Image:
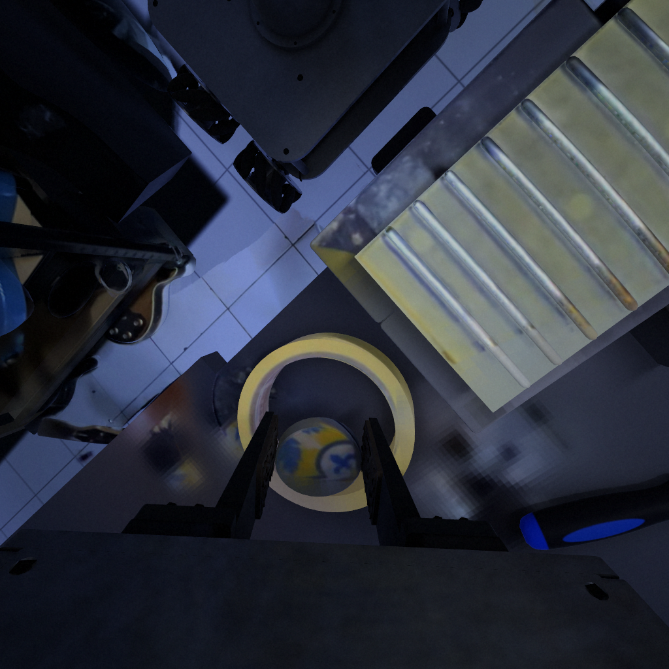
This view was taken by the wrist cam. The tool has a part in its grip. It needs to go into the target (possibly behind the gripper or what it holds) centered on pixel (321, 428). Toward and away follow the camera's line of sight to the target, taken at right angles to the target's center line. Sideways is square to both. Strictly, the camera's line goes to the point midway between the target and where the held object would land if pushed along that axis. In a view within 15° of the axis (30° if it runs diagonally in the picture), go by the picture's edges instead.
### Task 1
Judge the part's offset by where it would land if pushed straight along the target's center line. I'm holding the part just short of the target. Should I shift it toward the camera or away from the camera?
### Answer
I should shift it toward the camera.
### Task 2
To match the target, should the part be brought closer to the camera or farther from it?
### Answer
Closer
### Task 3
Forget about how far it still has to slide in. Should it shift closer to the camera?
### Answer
Yes
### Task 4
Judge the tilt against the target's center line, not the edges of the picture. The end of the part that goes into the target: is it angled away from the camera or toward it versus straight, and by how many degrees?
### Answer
Toward the camera, 4°
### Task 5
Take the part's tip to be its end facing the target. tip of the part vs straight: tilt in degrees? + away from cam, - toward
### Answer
-4°
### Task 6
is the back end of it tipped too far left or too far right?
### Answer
right
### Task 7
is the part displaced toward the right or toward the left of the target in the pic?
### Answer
toward the right
